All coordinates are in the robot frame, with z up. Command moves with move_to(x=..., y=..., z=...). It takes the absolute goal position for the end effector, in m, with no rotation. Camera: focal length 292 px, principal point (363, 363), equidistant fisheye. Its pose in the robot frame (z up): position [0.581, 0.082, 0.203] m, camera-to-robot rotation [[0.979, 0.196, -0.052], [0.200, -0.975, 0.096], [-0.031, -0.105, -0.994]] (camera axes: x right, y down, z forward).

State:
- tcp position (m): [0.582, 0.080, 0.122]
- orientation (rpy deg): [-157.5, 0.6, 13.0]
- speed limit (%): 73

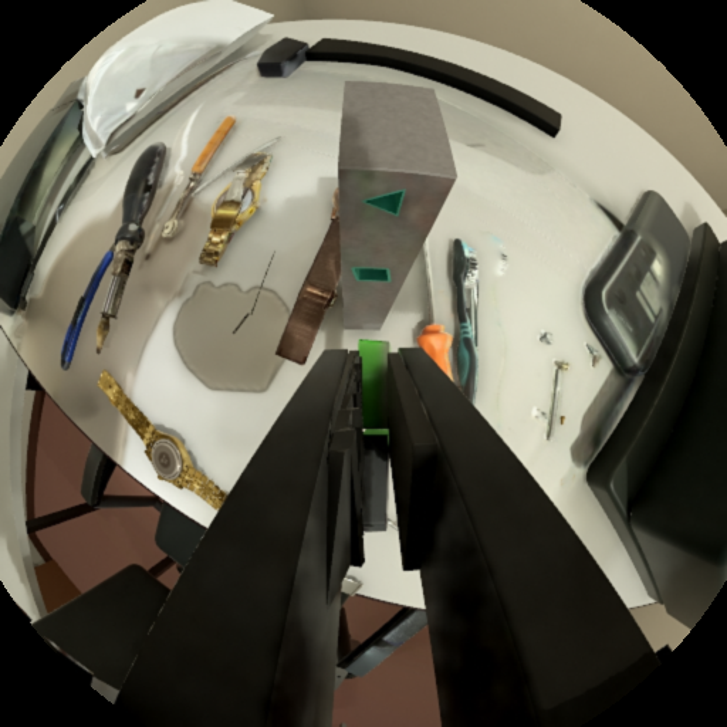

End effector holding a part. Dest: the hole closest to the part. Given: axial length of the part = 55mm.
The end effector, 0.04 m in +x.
move_to(x=0.622, y=0.080, z=0.122)
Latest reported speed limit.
73%
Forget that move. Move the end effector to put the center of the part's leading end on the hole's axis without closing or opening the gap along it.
move_to(x=0.581, y=0.080, z=0.115)
